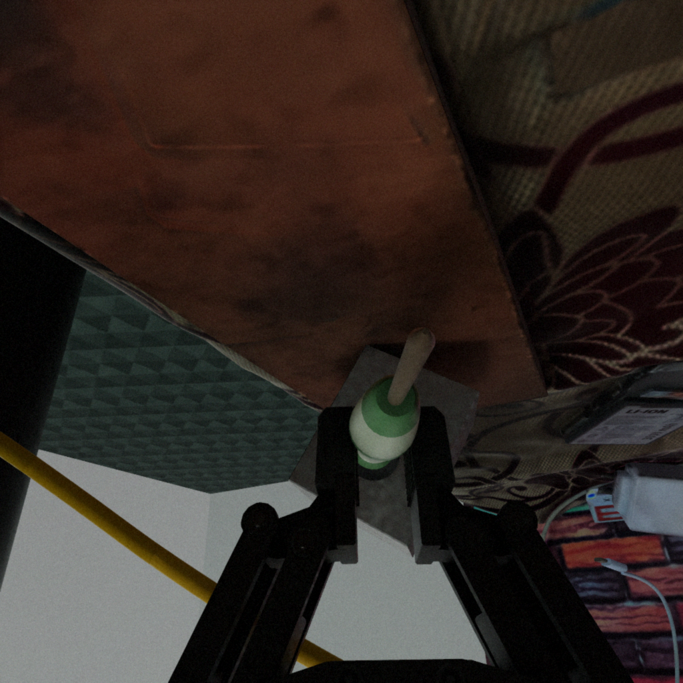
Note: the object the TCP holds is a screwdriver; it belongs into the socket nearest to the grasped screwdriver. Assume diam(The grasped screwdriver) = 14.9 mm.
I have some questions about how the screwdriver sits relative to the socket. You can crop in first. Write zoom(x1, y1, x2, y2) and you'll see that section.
zoom(240, 330, 420, 510)
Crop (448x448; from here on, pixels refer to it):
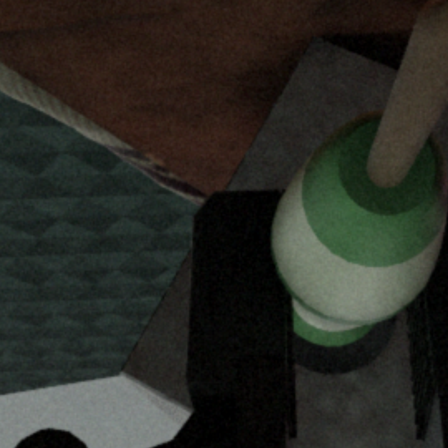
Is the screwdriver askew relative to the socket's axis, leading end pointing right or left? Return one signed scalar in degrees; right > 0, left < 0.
-3
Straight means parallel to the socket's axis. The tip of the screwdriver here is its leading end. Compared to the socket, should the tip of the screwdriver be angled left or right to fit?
Right.
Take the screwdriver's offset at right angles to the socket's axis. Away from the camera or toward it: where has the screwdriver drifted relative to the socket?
Toward it
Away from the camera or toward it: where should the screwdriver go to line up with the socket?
Away from it
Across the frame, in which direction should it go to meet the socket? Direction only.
left
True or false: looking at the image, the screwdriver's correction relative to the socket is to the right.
False
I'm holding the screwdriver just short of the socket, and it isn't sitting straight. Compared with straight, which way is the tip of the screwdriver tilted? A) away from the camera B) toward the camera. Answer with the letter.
A
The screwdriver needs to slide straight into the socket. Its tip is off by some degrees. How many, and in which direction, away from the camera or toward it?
15 degrees, away from the camera.
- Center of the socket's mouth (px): [333, 310]
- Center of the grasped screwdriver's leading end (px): [330, 290]
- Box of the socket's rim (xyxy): [270, 248, 397, 374]
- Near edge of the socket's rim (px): [357, 369]
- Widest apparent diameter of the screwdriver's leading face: 109 px
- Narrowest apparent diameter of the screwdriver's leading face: 106 px
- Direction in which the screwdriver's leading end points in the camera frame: [0.03, 0.27, 0.96]
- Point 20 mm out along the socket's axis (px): [316, 269]
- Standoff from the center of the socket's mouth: 15.9 mm
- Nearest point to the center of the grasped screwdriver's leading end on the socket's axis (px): [320, 278]
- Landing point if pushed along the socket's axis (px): [342, 321]
